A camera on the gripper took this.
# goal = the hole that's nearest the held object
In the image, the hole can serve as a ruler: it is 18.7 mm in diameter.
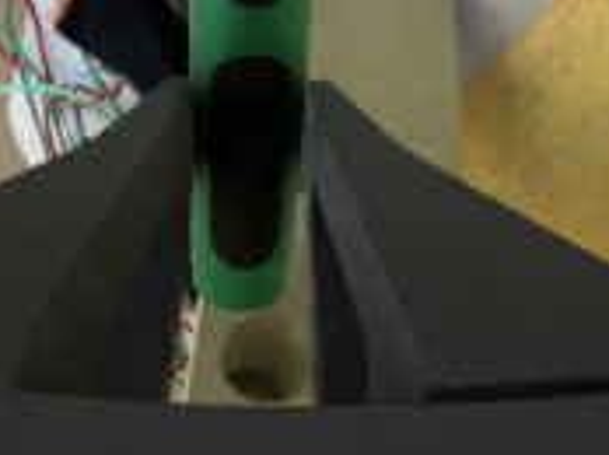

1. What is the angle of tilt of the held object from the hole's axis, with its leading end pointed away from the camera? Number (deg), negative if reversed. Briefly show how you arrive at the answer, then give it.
Leading end at [240, 278]
50 mm back along its center line: [250, 23]
If it were straight, that would be at [288, 93]
The difference has a component of 66.5 px away from the camera
At about 6.02 px/mm, that's 66.5 / 6.02 = 11.0 mm
Its back end leans asin(11.0 / 50) = 13° that way, so its leading end points towards the camera
Final answer: -13
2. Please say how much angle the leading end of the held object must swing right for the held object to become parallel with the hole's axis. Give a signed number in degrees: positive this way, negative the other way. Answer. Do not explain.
-9
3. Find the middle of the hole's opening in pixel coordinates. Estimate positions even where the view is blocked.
[267, 358]
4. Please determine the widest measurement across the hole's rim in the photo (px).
97 px
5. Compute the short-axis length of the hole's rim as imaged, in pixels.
88 px
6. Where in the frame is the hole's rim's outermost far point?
[280, 316]
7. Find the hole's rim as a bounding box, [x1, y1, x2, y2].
[219, 314, 315, 403]
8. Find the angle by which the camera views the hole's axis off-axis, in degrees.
23°
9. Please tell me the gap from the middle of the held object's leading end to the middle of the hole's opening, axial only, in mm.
29.7 mm
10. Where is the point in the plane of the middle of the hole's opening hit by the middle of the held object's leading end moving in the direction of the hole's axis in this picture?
[222, 345]
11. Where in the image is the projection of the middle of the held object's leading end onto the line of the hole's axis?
[293, 293]
